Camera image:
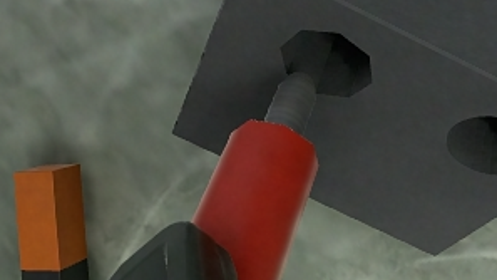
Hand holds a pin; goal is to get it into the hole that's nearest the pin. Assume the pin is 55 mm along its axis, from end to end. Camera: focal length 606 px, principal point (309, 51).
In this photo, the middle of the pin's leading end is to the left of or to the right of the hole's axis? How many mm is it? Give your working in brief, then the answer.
Leading end at (302, 78), hole at (326, 65)
Gap along the axis ≈ 2.0 mm
Pushed straight in, it lands at (306, 69)
Its miss has a component of 17.0 px to the left
Scale that way ≈ 6.48 px/mm
Offset = 17.0 / 6.48 = 2.6 mm
Final answer: Left, 2.6 mm
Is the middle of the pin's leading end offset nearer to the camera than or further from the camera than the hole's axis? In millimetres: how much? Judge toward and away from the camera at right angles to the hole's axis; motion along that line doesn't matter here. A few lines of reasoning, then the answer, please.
Leading end at (302, 78), hole at (326, 65)
Gap along the axis ≈ 2.0 mm
Pushed straight in, it lands at (306, 69)
Its miss has a component of 10.9 px further from the camera
Scale that way ≈ 4.21 px/mm
Offset = 10.9 / 4.21 = 2.6 mm
Final answer: Further, 2.6 mm
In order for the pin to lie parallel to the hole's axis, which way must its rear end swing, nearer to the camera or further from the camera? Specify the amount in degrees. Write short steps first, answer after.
Leading end at (302, 78)
20 mm back along its center line: (259, 190)
If it were straight, that would be at (260, 188)
The difference has a component of 1.8 px further from the camera
At about 3.66 px/mm, that's 1.8 / 3.66 = 0.5 mm
Its rear end leans asin(0.5 / 20) = 1° that way, so its leading end points nearer to the camera
Final answer: Nearer, 1°
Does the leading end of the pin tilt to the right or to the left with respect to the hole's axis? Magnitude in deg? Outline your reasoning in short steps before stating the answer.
Leading end at (302, 78)
20 mm back along its center line: (259, 190)
If it were straight, that would be at (260, 188)
The difference has a component of 0.4 px to the left
At about 7.56 px/mm, that's 0.4 / 7.56 = 0.1 mm
Its rear end leans asin(0.1 / 20) = 0° that way
Final answer: 0°
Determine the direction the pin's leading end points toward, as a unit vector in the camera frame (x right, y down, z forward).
[0.28, -0.71, 0.65]
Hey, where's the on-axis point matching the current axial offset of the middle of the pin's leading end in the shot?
(322, 74)
